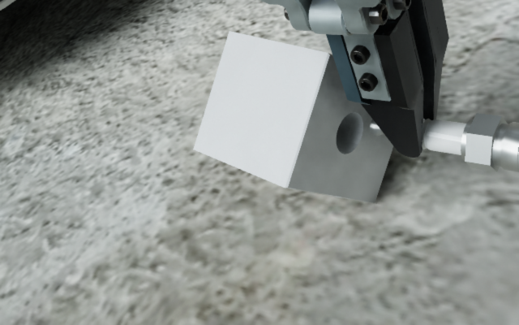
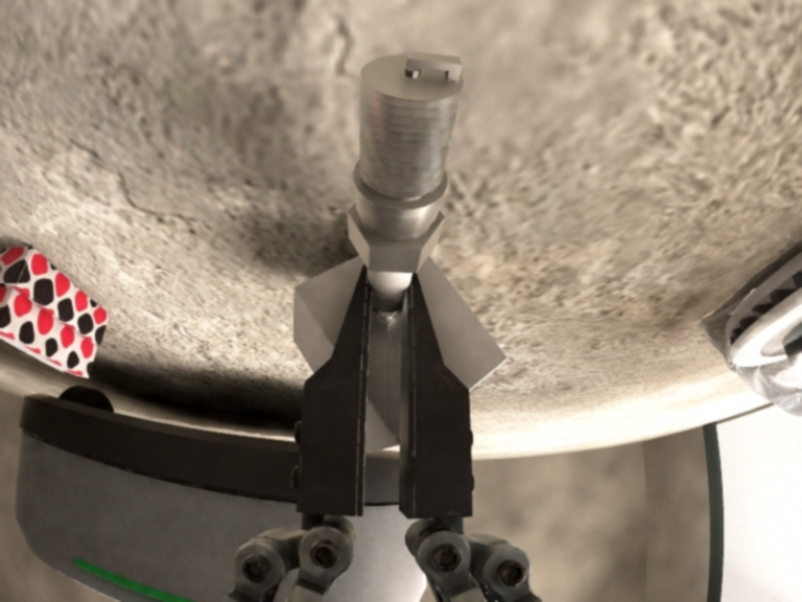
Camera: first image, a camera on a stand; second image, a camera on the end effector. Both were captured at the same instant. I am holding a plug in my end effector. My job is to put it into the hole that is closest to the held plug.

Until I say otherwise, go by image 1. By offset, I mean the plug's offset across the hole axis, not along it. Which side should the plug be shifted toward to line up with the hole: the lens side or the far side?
the lens side
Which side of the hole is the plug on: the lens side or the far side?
the far side
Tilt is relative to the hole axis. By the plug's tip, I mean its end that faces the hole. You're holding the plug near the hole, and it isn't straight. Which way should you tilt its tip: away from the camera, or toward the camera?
away
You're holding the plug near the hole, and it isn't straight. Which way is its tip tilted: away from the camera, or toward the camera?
toward
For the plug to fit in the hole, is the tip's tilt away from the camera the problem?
No
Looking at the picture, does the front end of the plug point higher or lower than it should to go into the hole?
lower
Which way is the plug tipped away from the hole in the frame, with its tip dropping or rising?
dropping
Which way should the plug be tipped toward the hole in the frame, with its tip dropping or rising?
rising
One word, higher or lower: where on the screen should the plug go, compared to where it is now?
lower
